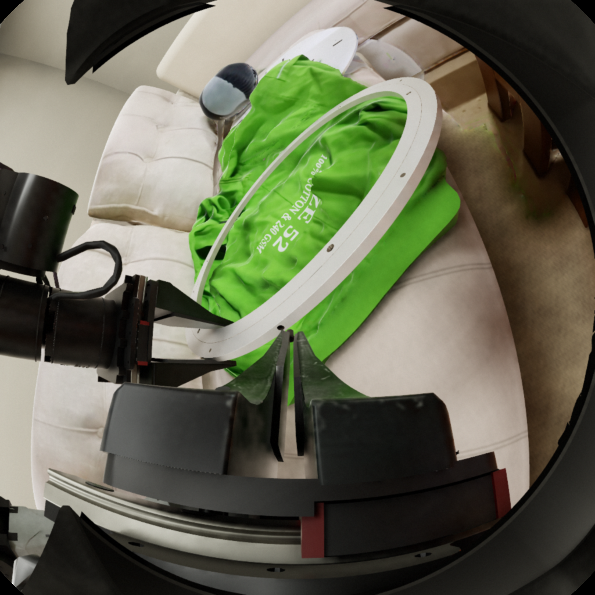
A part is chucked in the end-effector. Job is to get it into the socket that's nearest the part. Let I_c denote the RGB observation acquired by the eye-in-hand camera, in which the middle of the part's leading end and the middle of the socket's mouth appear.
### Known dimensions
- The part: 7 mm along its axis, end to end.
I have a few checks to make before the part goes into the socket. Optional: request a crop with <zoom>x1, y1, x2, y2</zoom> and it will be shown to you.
<zoom>240, 290, 340, 390</zoom>
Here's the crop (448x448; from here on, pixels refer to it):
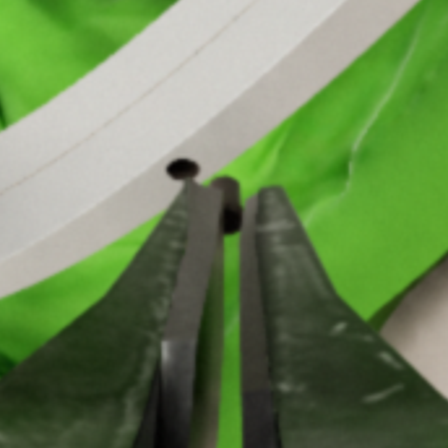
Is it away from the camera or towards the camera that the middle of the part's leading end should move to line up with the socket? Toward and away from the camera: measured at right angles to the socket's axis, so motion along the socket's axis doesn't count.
Away
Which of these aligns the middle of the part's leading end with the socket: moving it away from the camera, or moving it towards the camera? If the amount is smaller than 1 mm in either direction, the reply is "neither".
Away
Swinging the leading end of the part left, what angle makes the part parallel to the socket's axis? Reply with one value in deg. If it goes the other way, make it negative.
-0.4
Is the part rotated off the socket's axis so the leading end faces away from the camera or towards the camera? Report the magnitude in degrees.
Away, 13.9 deg
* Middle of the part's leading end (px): [224, 188]
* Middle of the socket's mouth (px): [183, 169]
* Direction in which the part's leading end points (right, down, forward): [-0.05, -0.49, 0.87]
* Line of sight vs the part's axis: 36.7 deg
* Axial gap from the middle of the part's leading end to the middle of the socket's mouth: 5.5 mm
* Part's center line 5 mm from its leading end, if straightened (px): [225, 219]
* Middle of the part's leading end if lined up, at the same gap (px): [183, 202]
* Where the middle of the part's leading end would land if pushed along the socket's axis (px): [223, 156]
